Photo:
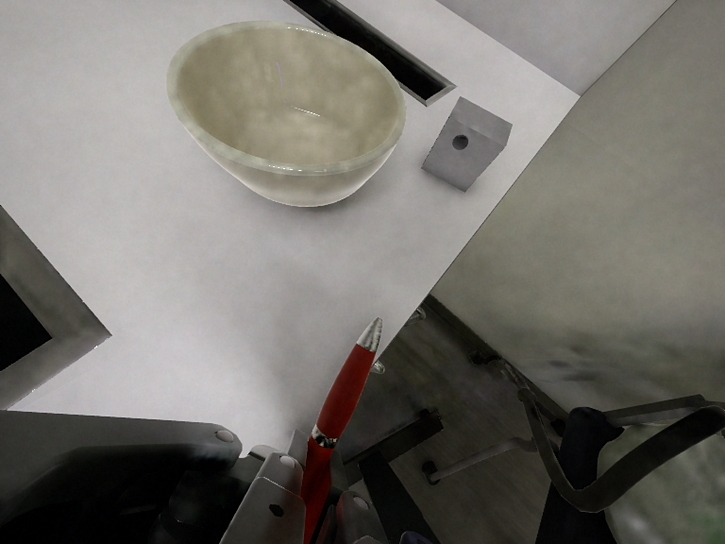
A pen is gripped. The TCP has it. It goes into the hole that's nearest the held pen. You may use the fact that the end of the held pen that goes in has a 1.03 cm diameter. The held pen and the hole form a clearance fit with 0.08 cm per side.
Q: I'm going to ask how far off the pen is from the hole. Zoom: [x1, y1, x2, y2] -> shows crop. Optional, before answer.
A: [250, 50, 660, 460]
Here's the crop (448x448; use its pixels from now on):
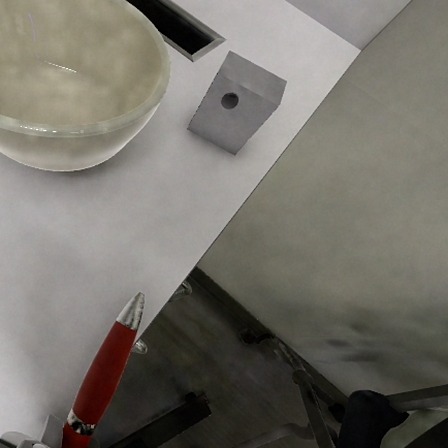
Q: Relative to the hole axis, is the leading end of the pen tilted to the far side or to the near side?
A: near side
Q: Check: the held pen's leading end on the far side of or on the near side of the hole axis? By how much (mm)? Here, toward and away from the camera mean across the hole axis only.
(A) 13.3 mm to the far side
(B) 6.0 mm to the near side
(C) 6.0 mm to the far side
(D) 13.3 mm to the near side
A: B
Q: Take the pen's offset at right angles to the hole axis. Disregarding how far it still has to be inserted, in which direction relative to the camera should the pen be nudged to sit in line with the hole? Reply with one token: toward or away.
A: away
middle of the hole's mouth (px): [229, 101]
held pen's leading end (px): [141, 293]
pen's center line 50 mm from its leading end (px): [87, 410]
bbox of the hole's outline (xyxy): [221, 92, 238, 109]
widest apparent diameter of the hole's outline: 18 px
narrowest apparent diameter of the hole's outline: 16 px
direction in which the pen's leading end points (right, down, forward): [0.44, -0.87, 0.20]
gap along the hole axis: 158.9 mm
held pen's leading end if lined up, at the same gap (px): [139, 296]
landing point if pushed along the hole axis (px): [233, 92]
